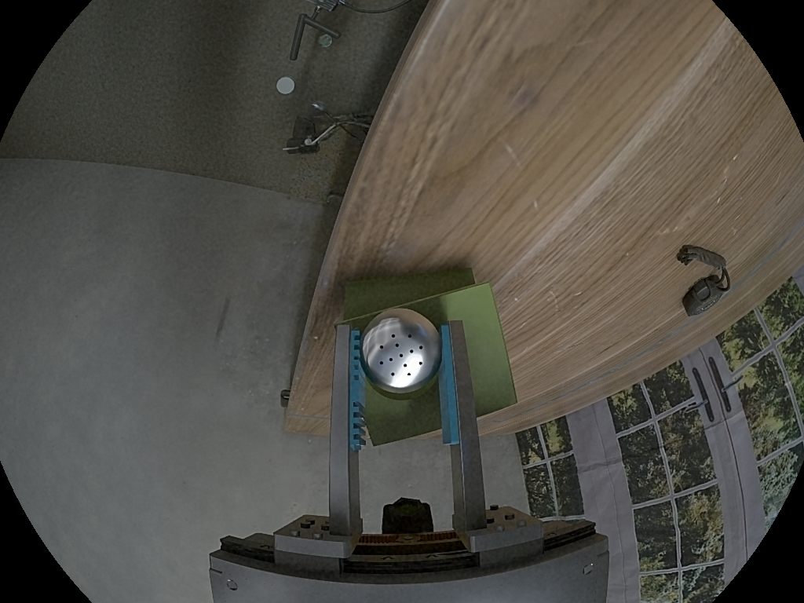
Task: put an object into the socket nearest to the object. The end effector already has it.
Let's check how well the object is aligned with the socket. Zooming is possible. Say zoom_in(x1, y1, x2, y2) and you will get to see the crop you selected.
zoom_in(310, 240, 520, 450)
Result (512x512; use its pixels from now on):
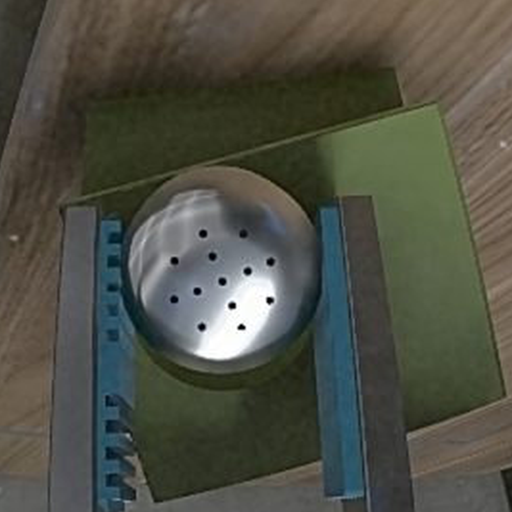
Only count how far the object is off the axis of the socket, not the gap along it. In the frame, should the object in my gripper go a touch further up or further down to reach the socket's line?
down
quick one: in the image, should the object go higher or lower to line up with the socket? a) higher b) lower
b
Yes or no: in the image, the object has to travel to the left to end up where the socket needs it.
No
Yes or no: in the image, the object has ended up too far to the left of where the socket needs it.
Yes
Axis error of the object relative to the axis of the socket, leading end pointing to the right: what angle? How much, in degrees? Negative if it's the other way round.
-0.4
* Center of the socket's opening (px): (223, 301)
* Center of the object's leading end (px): (218, 257)
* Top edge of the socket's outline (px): (223, 206)
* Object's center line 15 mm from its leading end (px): (221, 273)
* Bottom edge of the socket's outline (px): (223, 391)
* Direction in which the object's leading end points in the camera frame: [-0.03, -0.02, 1.00]
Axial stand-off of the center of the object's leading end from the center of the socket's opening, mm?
Can't tell exactly when looking along the axis: probably 5 to 21 mm. A look from the side would help.
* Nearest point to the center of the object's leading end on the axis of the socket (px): (225, 314)
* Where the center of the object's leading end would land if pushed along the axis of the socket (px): (217, 248)
